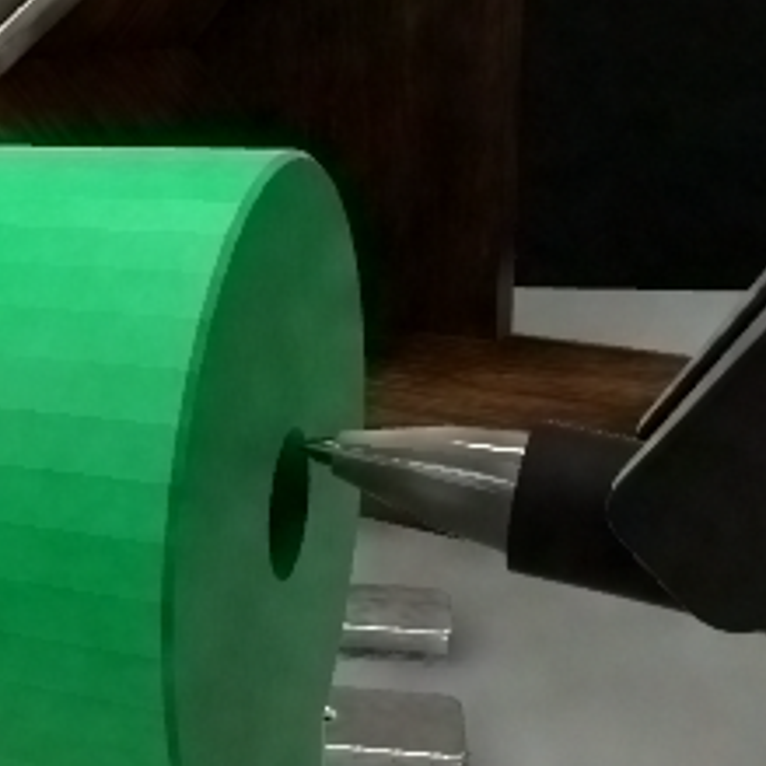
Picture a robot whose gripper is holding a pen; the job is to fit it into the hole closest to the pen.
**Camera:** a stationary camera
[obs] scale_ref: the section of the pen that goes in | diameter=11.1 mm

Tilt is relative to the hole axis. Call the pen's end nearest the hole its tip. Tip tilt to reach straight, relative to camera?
2° toward the camera.
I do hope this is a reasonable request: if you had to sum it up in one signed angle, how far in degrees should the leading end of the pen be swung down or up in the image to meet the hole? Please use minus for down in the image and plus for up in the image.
-6°
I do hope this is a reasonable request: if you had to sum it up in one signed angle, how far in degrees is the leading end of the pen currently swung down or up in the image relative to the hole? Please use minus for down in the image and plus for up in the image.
+6°
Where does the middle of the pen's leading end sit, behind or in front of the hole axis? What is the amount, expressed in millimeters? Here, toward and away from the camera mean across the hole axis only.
2.9 mm in front
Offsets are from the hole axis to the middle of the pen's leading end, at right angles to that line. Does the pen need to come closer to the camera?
No.
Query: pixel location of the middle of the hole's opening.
(290, 503)
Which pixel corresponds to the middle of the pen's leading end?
(300, 445)
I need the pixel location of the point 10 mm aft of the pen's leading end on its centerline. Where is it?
(429, 474)
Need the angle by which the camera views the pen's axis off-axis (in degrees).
74
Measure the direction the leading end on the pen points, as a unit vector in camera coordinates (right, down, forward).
[-0.87, -0.17, 0.46]
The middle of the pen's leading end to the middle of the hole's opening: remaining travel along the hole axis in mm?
1.1 mm
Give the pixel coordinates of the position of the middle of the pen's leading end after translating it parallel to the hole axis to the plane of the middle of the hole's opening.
(286, 444)
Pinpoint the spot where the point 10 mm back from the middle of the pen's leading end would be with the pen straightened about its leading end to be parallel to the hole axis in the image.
(432, 459)
